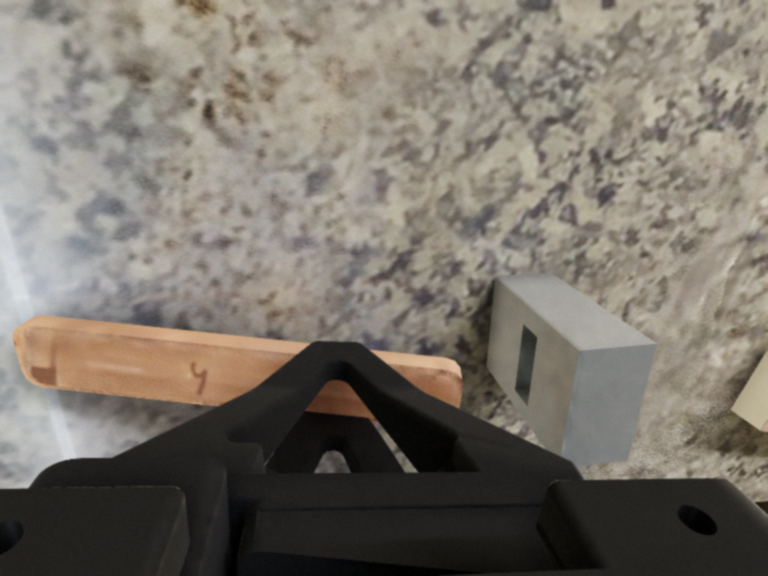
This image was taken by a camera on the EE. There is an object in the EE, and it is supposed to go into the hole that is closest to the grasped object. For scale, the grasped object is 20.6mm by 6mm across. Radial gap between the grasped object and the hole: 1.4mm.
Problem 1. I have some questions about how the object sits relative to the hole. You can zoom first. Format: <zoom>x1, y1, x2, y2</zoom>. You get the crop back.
<zoom>240, 166, 650, 576</zoom>
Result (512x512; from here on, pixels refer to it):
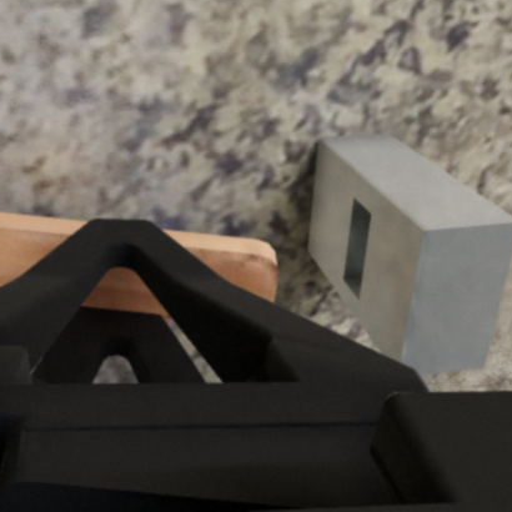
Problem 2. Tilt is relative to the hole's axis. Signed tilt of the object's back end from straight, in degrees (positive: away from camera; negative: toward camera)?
+8°
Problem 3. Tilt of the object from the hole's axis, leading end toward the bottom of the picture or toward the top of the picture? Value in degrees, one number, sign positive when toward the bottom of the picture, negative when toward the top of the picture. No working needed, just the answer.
12
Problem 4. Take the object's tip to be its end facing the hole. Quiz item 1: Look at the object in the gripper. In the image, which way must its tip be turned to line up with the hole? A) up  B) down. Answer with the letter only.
A
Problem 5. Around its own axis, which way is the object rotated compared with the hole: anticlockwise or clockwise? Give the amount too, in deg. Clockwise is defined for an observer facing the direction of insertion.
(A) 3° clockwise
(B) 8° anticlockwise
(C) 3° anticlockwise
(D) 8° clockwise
A
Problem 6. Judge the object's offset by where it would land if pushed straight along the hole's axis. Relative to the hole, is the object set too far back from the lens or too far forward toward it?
Too far forward toward the lens, 2.8 mm.
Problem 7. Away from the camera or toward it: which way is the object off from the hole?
toward
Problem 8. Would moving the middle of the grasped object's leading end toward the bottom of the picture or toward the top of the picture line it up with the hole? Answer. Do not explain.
up
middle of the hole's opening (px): (356, 249)
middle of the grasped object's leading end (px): (273, 287)
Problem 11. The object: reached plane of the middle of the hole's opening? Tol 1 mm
no
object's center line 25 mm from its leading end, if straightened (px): (164, 299)
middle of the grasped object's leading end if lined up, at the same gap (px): (266, 257)
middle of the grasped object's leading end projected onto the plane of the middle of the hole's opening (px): (366, 277)
